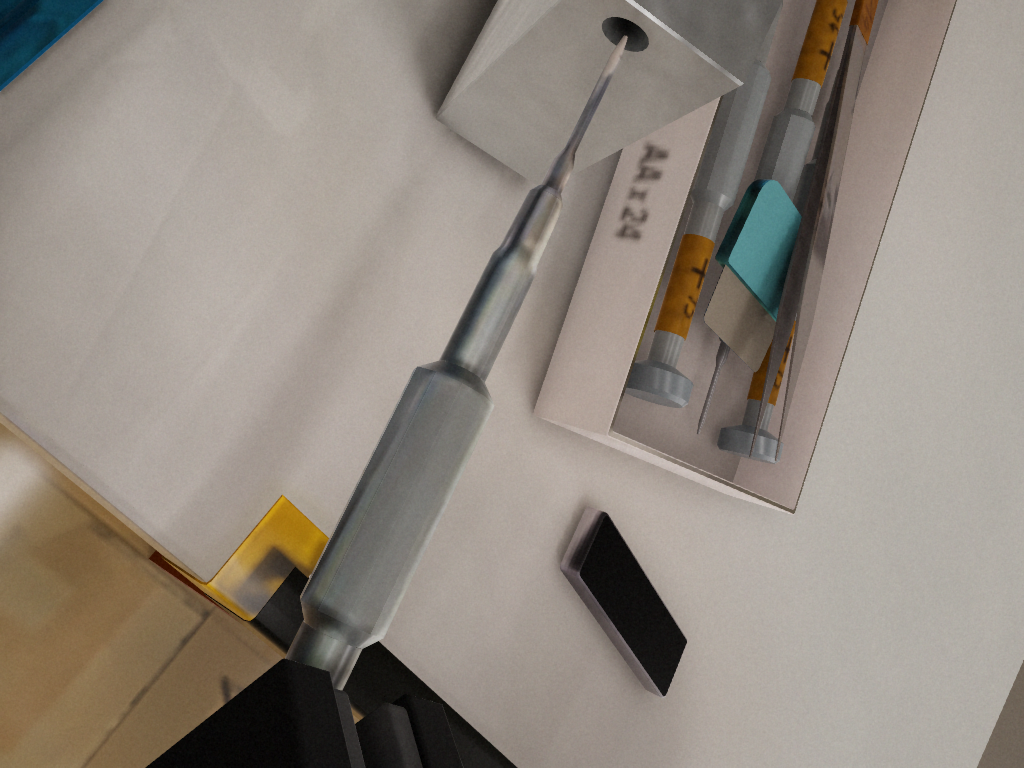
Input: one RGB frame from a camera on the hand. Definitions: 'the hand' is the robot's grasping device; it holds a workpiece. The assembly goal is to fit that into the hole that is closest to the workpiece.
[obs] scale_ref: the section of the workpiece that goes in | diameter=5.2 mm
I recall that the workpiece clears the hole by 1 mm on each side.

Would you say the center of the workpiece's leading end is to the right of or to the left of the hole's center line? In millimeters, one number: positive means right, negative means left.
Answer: 0.2

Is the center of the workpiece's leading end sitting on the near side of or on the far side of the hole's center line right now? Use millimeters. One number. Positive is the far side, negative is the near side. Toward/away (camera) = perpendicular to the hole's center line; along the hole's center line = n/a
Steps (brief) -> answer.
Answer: Leading end at (625, 36), hole at (625, 34)
Gap along the axis ≈ 1.4 mm
Pushed straight in, it lands at (629, 28)
Its miss has a component of 7.4 px to the near side
Scale that way ≈ 4.04 px/mm
Offset = 7.4 / 4.04 = 1.8 mm
=> -1.8

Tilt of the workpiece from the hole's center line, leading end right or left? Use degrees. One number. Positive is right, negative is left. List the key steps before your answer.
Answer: Leading end at (625, 36)
50 mm back along its center line: (469, 355)
If it were straight, that would be at (467, 354)
The difference has a component of 2.2 px right
At about 7.82 px/mm, that's 2.2 / 7.82 = 0.3 mm
Its tail end leans asin(0.3 / 50) = 0° that way
=> 0

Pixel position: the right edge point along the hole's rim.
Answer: (648, 46)

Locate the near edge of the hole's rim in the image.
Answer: (631, 21)
